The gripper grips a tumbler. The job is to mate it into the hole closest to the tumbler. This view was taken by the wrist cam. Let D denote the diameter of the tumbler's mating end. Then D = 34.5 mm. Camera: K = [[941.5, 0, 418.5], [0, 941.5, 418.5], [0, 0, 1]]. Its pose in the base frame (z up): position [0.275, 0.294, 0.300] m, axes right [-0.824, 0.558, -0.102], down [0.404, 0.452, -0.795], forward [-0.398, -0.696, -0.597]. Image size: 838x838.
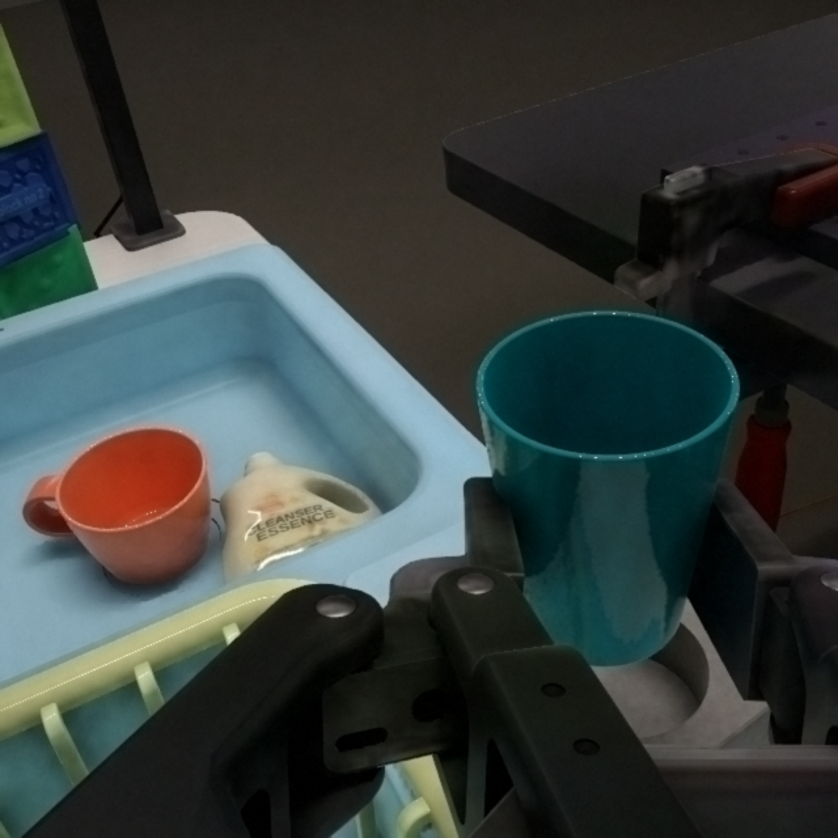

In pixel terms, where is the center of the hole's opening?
(621, 664)
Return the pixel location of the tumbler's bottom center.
(599, 603)
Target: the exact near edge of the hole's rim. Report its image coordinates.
(619, 737)
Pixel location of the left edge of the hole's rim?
(536, 657)
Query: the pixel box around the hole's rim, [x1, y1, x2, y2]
[535, 600, 709, 738]
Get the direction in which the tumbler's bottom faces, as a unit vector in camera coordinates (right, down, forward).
[0.10, 0.79, 0.60]
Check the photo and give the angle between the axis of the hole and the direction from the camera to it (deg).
38
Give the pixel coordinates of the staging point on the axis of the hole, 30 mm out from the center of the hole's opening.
(625, 567)
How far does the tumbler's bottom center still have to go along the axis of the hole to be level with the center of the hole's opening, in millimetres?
28.7 mm
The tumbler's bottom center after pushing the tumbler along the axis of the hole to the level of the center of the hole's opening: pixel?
(597, 696)
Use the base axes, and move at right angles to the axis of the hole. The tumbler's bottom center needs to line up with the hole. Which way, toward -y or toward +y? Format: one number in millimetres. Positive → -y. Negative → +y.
+2.9
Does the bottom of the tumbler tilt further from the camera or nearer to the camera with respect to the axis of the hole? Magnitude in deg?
0°
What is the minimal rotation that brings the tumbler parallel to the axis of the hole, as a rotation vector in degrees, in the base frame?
[0, 0, 0]
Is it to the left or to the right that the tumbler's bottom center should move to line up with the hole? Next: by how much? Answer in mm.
4.8 mm right
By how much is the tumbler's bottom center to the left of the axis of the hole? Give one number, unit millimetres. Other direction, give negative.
+4.8
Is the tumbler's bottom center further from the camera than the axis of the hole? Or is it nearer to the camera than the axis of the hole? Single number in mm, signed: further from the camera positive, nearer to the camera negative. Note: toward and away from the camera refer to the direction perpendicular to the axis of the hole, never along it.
-8.8
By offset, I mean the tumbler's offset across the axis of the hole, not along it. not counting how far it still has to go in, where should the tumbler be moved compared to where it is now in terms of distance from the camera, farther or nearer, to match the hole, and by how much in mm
farther, 8.8 mm
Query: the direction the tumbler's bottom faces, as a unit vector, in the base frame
[0.00, 0.00, -1.00]
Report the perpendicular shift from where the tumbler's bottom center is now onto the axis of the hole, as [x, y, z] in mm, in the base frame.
[-9.6, -2.9, 0.0]
